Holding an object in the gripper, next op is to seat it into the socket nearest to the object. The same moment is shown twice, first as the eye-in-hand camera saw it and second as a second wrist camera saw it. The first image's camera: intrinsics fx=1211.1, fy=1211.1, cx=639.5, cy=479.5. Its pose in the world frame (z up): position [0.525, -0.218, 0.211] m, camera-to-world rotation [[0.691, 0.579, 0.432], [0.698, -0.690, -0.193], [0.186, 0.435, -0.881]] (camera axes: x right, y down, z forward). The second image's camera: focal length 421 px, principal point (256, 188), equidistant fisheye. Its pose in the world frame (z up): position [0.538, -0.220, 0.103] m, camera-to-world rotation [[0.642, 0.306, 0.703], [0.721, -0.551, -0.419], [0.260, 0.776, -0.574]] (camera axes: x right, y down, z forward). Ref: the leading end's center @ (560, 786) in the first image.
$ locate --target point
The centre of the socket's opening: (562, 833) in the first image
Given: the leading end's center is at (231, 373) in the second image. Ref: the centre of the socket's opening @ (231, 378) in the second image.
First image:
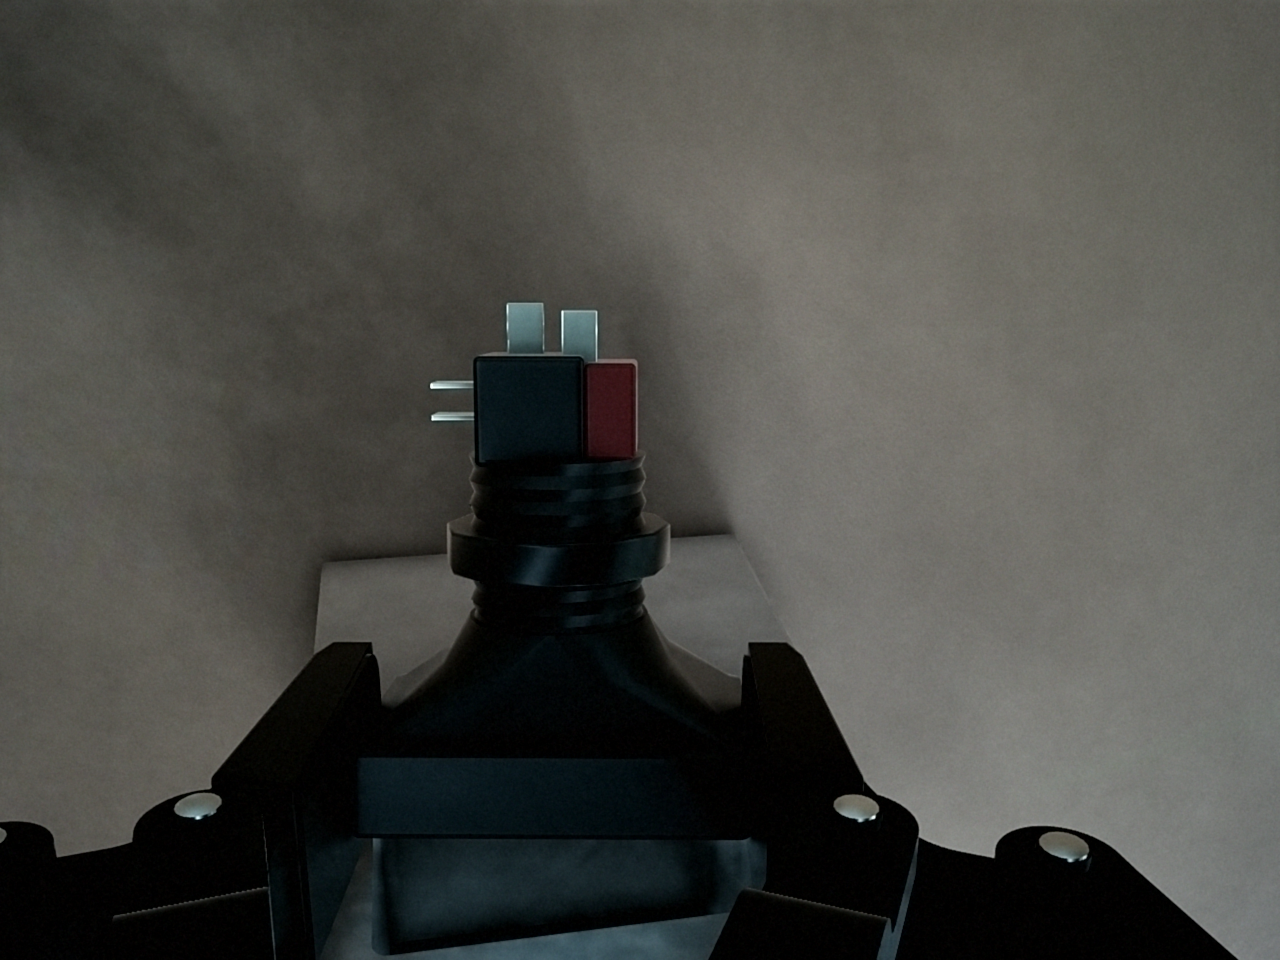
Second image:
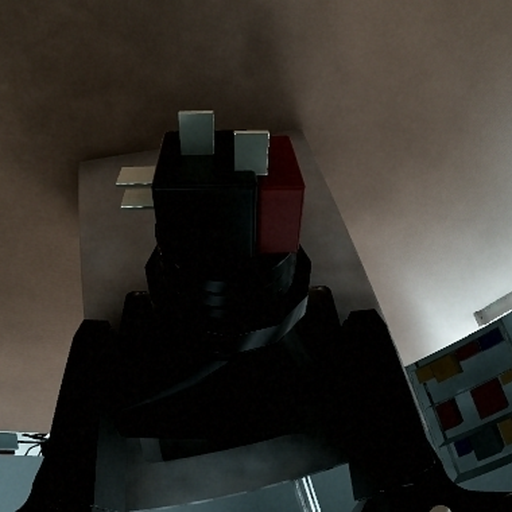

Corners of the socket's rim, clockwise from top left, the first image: (374, 769), (712, 736), (776, 906), (371, 957)
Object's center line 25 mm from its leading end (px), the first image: (559, 606)
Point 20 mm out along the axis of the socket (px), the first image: (561, 716)
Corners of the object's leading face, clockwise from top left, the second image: (133, 317), (323, 311), (351, 428), (118, 438)
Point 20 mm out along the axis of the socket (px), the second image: (233, 359)
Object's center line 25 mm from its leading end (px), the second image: (229, 306)
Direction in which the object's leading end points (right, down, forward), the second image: [-0.03, 0.83, 0.56]
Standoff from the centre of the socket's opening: 8.6 mm
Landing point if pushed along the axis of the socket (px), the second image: (230, 380)
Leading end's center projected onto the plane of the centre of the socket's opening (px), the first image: (561, 835)
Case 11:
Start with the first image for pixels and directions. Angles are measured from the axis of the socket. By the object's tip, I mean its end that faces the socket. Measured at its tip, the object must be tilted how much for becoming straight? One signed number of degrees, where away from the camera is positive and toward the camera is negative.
+18°
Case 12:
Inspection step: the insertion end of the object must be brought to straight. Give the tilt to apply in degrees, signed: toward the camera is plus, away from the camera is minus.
-18°
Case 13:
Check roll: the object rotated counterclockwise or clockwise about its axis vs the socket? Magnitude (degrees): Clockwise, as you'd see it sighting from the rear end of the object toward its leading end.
11° clockwise
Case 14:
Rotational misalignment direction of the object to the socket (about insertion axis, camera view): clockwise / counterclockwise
clockwise
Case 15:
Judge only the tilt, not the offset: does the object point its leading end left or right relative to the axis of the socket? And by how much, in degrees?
0°
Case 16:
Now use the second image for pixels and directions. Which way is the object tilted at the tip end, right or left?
Right
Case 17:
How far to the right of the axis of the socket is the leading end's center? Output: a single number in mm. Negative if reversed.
-0.1
